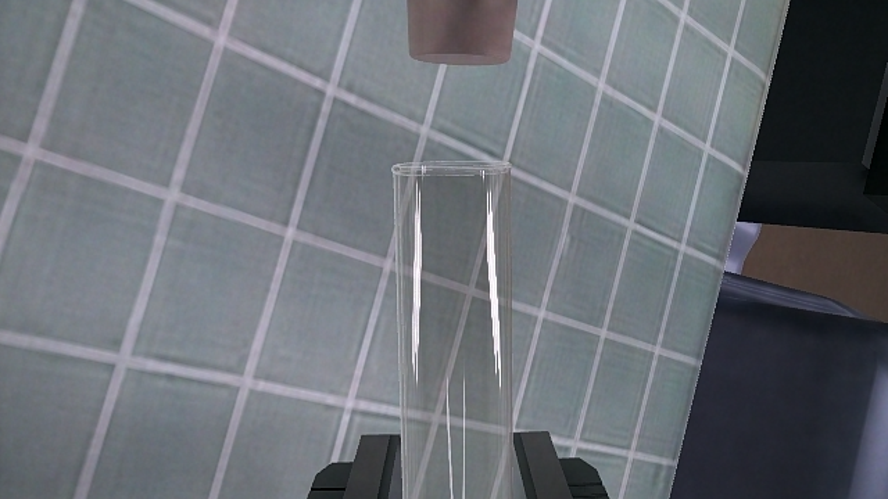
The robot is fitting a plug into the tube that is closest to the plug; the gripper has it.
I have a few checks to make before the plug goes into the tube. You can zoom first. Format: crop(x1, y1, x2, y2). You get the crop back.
crop(350, 0, 620, 270)
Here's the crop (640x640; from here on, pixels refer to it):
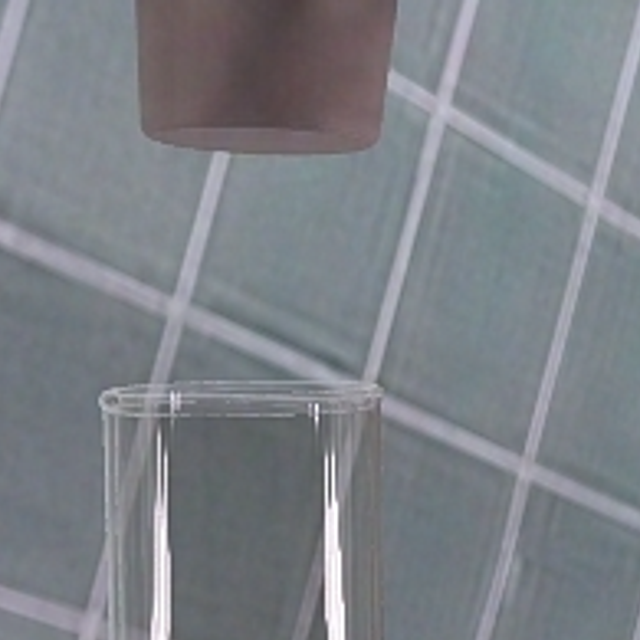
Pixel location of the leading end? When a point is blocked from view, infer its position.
(259, 142)
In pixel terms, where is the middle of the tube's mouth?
(241, 389)
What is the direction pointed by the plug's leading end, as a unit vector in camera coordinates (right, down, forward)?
[-0.04, 0.99, 0.10]
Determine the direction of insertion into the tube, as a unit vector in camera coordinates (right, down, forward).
[0.02, 0.99, 0.15]
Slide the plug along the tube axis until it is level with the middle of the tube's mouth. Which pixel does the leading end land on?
(263, 393)
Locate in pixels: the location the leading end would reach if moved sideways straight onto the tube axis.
(236, 149)
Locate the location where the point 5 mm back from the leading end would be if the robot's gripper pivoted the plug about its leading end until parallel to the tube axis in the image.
(258, 62)
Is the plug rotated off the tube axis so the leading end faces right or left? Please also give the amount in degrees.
Left, 3.7°
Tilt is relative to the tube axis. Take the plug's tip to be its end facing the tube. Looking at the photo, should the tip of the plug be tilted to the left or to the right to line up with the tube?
To the right.
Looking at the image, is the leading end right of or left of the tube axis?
Right
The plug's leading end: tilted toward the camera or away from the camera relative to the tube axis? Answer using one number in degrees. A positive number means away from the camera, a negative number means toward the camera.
-3.0
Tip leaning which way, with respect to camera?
Toward the camera.
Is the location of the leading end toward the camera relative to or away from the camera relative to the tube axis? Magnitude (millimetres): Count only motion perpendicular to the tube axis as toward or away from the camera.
Hard to tell from this view: somewhere between 20.0 mm toward and 2.0 mm toward. I'd look again from closer, or from another side.
